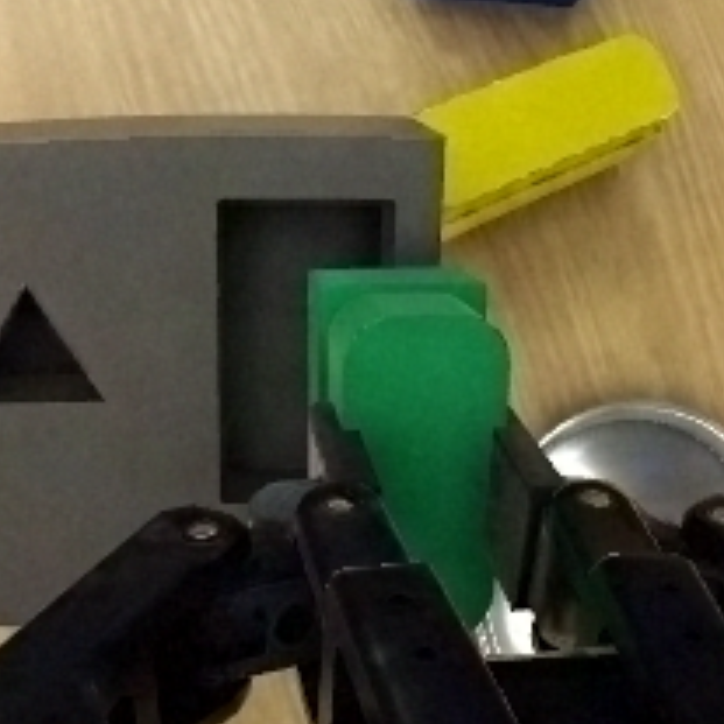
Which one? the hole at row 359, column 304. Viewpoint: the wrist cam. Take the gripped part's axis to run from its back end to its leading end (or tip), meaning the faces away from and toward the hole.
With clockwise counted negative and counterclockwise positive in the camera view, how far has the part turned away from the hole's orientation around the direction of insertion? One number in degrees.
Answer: +2°
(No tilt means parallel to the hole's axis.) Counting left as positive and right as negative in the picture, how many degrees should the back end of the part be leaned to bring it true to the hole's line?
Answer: 2°
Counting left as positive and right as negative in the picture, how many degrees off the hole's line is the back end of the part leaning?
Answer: -2°
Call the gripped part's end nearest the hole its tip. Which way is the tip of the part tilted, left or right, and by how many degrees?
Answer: Left, 2 degrees
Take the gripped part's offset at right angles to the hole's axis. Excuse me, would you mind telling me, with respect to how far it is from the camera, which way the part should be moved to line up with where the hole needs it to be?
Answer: Nearer the camera
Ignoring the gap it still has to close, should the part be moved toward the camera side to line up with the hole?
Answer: Yes
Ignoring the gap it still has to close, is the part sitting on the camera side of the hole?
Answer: No
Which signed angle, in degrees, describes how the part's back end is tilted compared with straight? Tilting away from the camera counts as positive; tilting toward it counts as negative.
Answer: -5°
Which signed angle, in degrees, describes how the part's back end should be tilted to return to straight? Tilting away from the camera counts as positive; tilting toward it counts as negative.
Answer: +5°
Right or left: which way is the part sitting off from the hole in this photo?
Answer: right
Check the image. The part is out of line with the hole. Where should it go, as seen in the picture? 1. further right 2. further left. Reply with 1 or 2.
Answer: 2
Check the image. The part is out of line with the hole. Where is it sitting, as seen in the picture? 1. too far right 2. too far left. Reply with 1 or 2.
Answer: 1
